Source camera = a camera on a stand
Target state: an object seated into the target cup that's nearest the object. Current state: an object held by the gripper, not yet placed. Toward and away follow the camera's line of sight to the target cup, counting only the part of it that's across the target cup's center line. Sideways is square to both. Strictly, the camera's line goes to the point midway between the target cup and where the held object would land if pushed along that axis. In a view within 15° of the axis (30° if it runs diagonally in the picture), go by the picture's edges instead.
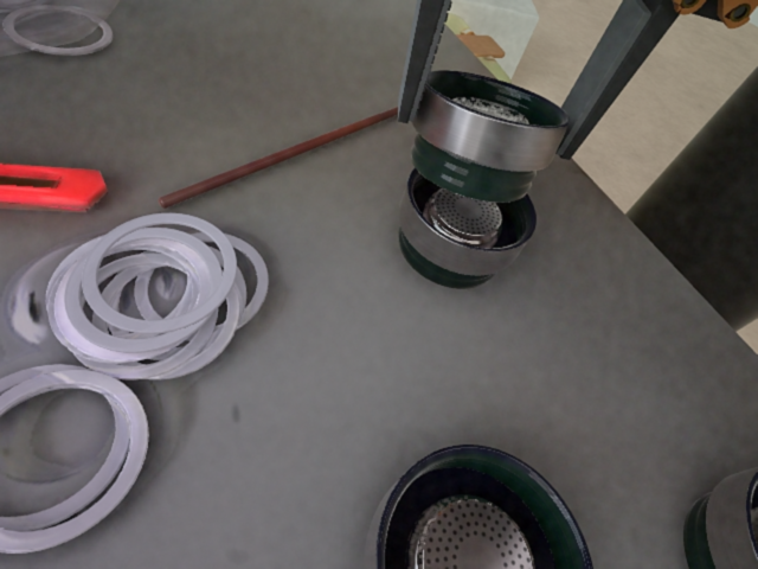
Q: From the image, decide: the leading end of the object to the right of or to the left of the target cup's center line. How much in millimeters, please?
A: 7.8 mm left
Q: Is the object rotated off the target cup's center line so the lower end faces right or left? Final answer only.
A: right
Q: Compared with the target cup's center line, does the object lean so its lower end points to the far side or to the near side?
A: near side
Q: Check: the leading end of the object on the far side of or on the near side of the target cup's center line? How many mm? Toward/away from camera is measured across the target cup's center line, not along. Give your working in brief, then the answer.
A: Lower end at (468, 171), target cup at (473, 198)
Gap along the axis ≈ 9.5 mm
Pushed straight in, it lands at (462, 186)
Its miss has a component of 6.7 px to the far side
Scale that way ≈ 1.24 px/mm
Offset = 6.7 / 1.24 = 5.4 mm
So: 5.4 mm to the far side
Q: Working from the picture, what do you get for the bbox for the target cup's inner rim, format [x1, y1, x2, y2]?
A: [411, 156, 532, 247]
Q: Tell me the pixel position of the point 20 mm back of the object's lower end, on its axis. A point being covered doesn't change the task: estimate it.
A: (482, 132)
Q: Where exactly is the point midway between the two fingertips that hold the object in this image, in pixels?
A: (477, 143)
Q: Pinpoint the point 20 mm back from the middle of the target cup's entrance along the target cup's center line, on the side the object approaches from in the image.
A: (488, 167)
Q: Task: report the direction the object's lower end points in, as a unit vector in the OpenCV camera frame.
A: [-0.21, 0.77, 0.61]
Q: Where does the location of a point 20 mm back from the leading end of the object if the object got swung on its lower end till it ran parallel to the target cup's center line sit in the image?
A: (484, 138)
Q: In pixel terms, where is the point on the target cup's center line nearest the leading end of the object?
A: (480, 184)
